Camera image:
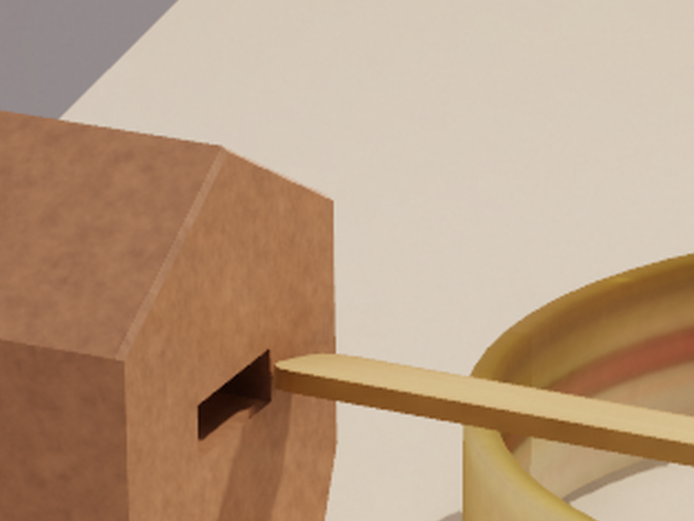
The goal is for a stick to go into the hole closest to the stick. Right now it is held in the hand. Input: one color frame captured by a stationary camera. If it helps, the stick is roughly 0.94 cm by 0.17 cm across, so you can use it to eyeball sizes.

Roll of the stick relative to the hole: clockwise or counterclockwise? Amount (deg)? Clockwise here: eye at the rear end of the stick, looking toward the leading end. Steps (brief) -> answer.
Across its leading end, its midline runs from [292, 379] to [294, 358]
Matched to the hole, that would run from [294, 379] to [292, 358]
So it's rolled about 13° clockwise
=> 13° clockwise
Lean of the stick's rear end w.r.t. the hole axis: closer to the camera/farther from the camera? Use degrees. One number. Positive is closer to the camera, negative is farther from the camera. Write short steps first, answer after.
If it were straight, the stick would be seen about 66° from end-on
It's seen about 59° from end-on
Its rear end leans 66 - 59 = 7° closer to the camera, so its leading end points farther from the camera
=> 7
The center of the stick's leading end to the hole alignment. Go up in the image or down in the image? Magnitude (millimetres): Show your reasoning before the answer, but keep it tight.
Leading end at [293, 368], hole at [234, 403]
Gap along the axis ≈ 0.8 mm
Pushed straight in, it lands at [283, 367]
Its miss has a component of 44.1 px up in the image
Scale that way ≈ 13.34 px/mm
Offset = 44.1 / 13.34 = 3.3 mm
=> 3.3 mm down
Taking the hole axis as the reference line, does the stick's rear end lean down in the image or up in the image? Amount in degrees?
0°
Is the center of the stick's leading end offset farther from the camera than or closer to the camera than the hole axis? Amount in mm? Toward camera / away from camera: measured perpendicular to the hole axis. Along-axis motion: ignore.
7.6 mm farther
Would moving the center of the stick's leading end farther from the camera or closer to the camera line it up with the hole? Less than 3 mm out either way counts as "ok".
Closer
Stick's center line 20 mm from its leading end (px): [522, 410]
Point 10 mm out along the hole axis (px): [355, 424]
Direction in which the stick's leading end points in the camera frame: [-0.88, -0.16, 0.46]
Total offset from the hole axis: 8.3 mm
